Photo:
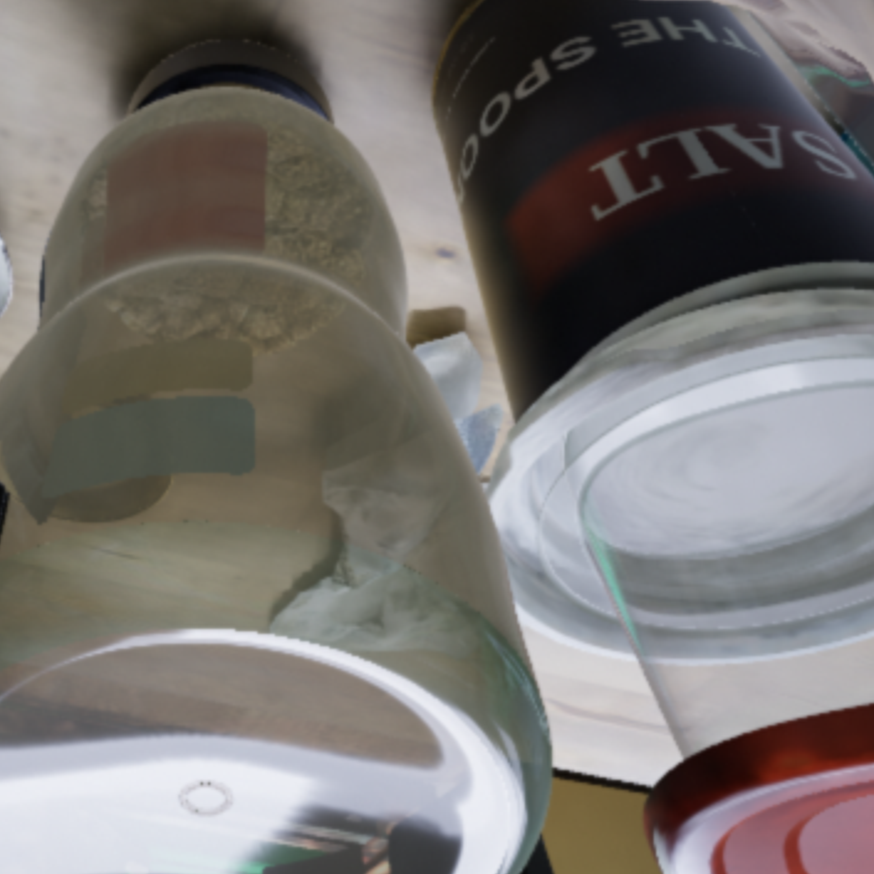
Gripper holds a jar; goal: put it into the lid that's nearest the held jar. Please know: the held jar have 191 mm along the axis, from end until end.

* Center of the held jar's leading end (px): (227, 179)
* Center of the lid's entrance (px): (228, 162)
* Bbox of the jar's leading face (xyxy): [128, 82, 326, 267]
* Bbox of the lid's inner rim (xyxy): [128, 71, 330, 243]
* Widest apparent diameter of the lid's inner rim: 202 px
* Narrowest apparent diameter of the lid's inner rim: 170 px
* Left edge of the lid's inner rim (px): (127, 160)
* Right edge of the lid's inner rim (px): (330, 164)
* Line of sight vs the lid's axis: 33°
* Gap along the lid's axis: 12.8 mm
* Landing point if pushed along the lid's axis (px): (227, 155)
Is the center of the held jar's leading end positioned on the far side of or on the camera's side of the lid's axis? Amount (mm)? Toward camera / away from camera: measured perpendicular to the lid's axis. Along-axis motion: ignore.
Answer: Camera's side, 2.7 mm
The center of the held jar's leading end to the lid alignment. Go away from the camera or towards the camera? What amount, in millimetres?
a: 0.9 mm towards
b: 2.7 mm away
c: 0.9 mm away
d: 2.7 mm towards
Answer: b
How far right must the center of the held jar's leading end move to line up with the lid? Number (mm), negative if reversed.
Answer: +0.3
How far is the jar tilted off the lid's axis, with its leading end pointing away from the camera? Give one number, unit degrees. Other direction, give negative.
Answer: +11
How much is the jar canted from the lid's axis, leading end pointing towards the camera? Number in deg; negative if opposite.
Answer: -11
